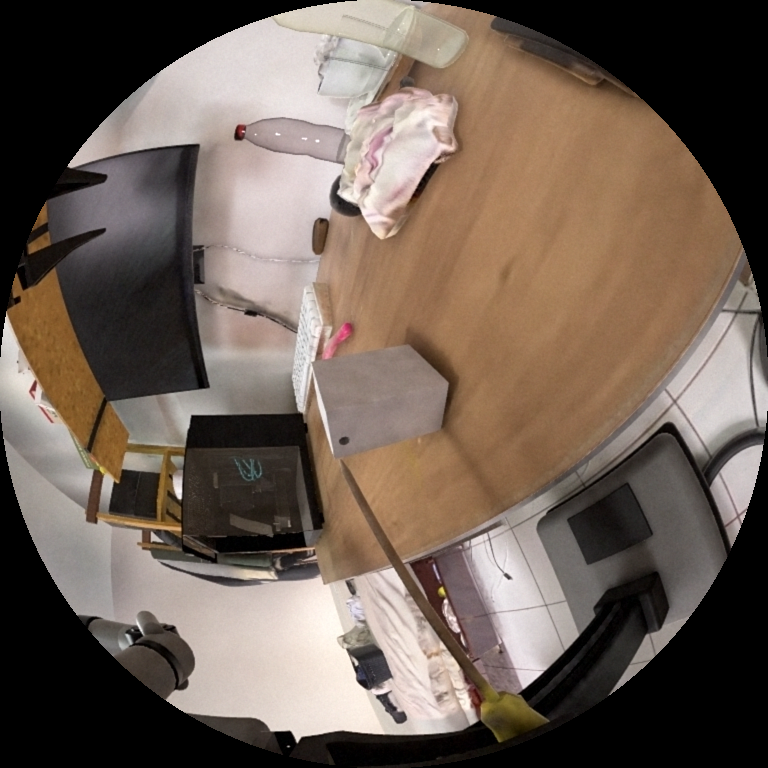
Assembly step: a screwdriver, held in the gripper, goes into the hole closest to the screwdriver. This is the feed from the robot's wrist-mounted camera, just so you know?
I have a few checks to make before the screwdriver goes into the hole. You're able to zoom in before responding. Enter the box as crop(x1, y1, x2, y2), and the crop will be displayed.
crop(300, 410, 400, 510)
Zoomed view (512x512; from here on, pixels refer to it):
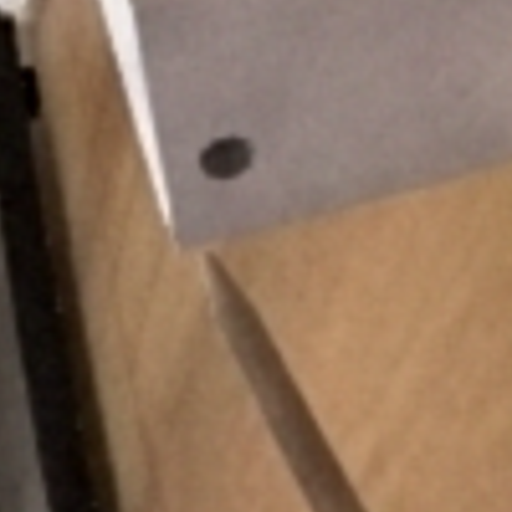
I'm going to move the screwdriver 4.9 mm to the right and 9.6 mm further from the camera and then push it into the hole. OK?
Not yet. That move goes the wrong way. Swing the screwdriver's back end 6° to the left and 5° nearer to the camera, pivoting on its leading end. Move the screwdriver 4.9 mm to the right and 9.6 mm nearer to the camera. Then push it straight in.
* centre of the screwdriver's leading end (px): (206, 256)
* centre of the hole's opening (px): (227, 158)
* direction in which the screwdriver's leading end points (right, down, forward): [-0.47, -0.55, 0.69]
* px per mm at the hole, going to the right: 11.0
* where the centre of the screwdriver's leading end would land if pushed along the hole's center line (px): (200, 240)
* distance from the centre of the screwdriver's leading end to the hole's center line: 10.7 mm
